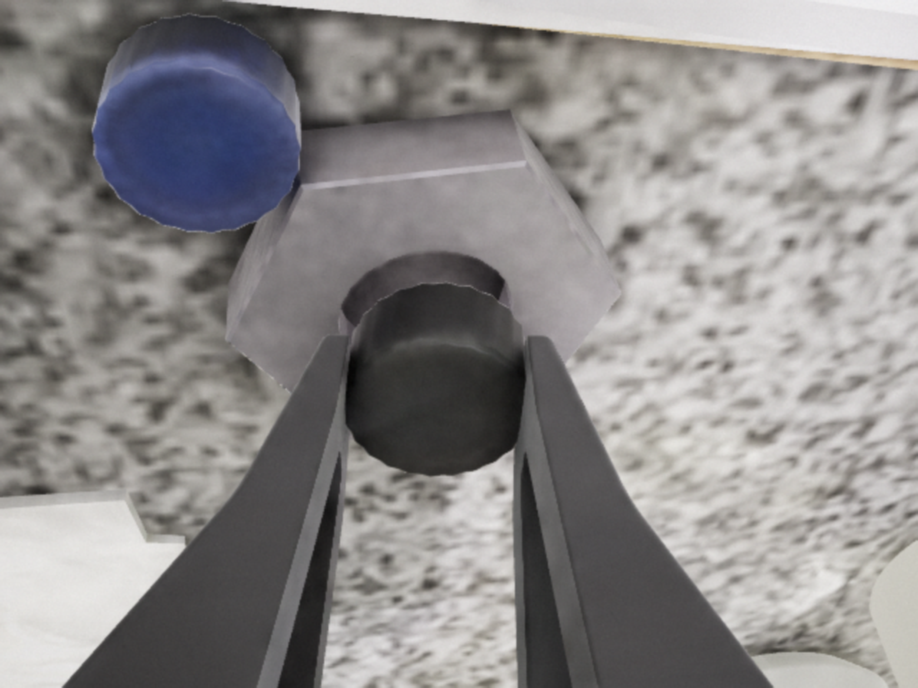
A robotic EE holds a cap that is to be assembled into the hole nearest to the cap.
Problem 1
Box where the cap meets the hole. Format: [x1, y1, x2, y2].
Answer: [190, 100, 590, 500]
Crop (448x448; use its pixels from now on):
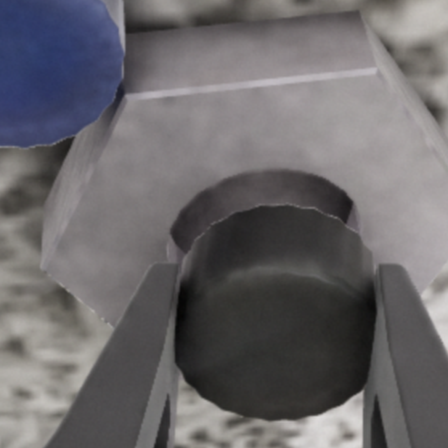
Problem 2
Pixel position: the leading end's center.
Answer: (279, 281)
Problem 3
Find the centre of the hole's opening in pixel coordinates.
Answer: (265, 245)
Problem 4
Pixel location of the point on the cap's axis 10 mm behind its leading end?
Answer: (277, 334)
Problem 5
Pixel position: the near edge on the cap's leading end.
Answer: (267, 198)
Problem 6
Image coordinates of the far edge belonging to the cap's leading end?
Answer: (289, 354)
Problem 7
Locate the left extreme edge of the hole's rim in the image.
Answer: (167, 261)
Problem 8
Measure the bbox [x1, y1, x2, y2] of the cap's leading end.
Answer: [179, 200, 378, 353]
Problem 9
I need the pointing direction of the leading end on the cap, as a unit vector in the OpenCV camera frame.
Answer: [0.00, -0.62, 0.78]
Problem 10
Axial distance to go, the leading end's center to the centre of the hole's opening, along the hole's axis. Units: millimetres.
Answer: 12 mm
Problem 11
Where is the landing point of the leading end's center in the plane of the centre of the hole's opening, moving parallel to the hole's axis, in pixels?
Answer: (268, 218)
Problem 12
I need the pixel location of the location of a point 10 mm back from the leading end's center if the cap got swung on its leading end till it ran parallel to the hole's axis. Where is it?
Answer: (288, 339)
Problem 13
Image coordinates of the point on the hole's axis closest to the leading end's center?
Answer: (275, 307)
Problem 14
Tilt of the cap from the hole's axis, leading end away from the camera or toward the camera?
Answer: Away
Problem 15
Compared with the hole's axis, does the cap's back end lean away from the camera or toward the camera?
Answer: Toward
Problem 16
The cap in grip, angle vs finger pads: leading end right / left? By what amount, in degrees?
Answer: 0°
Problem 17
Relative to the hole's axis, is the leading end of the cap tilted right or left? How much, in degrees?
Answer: 7° right
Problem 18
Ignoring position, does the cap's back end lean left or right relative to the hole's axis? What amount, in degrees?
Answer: 7° left
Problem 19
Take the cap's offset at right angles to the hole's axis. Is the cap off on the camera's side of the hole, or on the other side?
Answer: the camera's side
